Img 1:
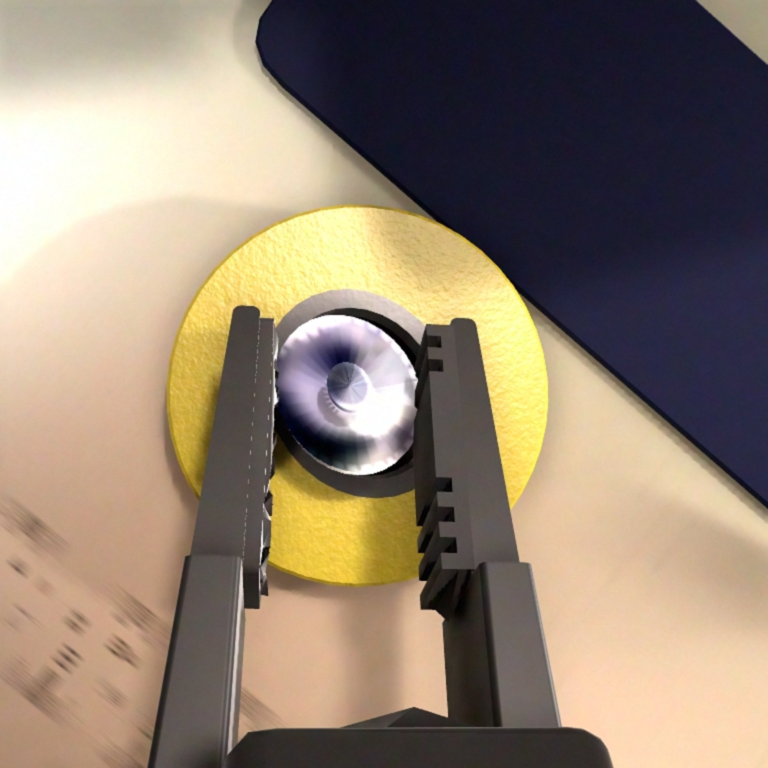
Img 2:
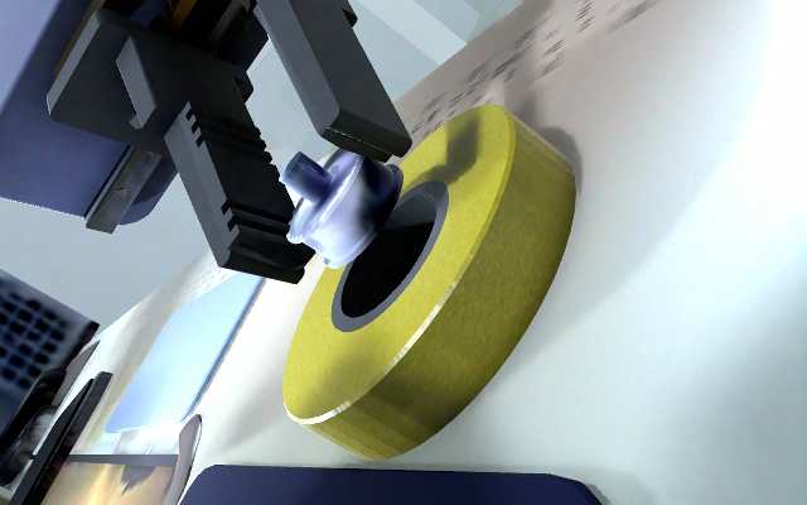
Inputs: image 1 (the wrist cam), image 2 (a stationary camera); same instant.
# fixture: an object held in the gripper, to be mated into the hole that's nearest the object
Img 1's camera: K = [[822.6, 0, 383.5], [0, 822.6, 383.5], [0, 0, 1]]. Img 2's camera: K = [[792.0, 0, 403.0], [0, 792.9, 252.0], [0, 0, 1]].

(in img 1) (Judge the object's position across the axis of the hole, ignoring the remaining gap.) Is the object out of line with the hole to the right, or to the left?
left
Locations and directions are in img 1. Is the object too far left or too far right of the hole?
left
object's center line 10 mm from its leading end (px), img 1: x=352, y=397
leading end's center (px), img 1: x=348, y=401
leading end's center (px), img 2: x=363, y=217
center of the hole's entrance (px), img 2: x=386, y=254
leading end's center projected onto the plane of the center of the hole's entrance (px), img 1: x=345, y=402
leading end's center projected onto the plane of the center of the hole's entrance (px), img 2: x=395, y=239
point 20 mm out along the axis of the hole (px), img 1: x=372, y=387
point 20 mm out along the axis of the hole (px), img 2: x=292, y=191
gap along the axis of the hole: 7.1 mm
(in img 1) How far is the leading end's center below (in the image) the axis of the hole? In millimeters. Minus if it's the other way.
1.6
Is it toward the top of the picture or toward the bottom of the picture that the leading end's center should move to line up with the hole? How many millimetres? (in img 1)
1.6 mm up
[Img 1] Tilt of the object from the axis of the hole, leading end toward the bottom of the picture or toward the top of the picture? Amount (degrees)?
1.3 deg down
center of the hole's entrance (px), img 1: x=362, y=393
